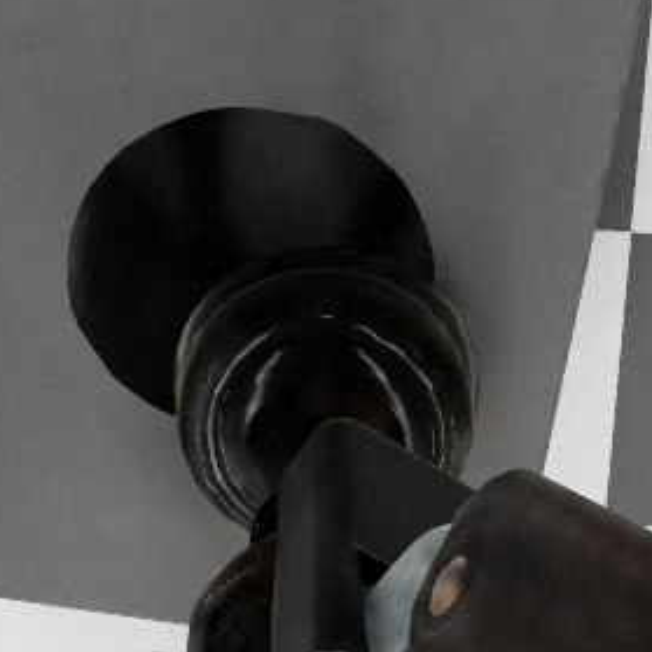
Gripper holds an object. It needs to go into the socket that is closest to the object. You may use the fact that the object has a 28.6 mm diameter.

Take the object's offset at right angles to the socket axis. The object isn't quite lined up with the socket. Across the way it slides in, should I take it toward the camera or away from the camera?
toward
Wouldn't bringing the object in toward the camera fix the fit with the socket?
Yes
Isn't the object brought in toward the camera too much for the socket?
No
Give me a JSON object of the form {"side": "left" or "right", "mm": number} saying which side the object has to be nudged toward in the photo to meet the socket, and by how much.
{"side": "left", "mm": 8}
